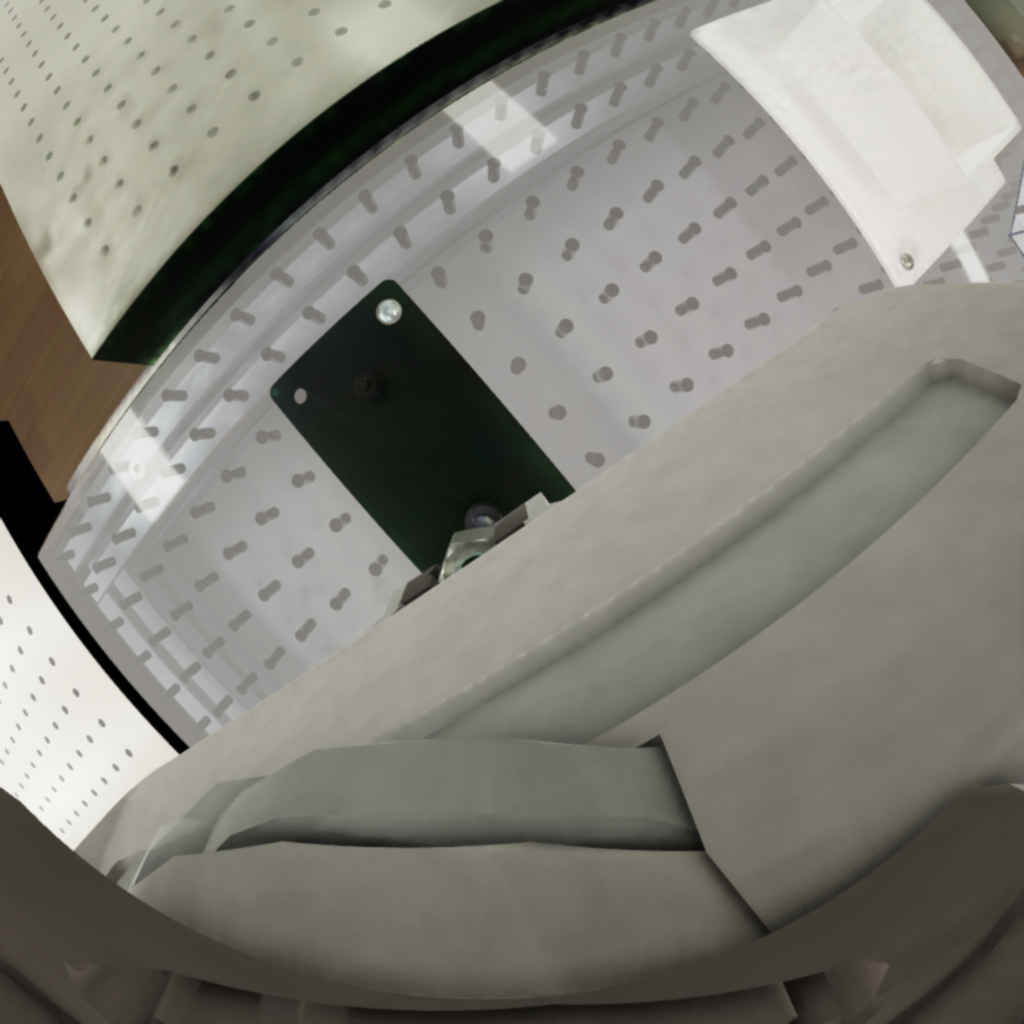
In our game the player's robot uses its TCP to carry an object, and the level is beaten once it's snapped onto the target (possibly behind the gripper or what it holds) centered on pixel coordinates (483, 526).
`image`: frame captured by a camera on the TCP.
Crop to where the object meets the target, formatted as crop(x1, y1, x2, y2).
crop(380, 470, 550, 640)
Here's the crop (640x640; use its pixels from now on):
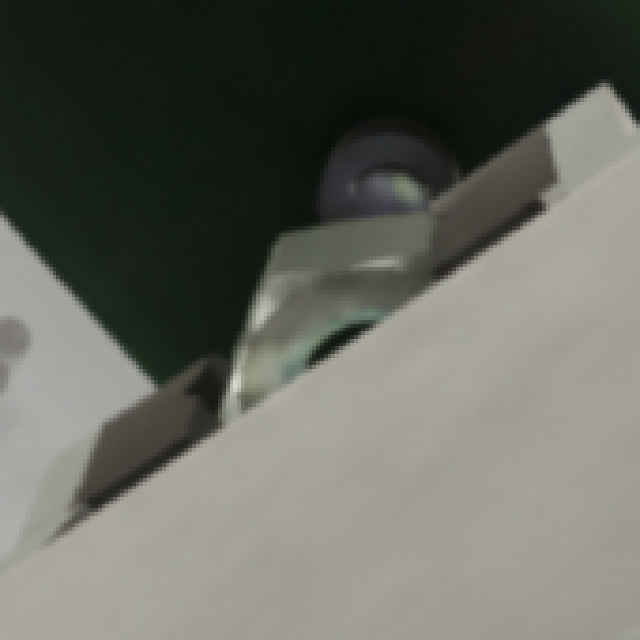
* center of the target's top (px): (388, 213)
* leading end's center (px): (379, 344)
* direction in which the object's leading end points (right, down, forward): [-0.04, -0.27, 0.96]

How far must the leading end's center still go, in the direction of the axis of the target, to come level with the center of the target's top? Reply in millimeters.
Unclear when looking along the axis: roughly 41 to 61 mm. A side view would help.
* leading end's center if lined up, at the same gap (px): (372, 375)
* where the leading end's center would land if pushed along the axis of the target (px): (393, 190)

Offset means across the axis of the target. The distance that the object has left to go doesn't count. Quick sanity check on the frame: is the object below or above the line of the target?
Above

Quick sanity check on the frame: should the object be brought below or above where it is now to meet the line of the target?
Below

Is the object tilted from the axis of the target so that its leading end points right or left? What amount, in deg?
left, 1 deg
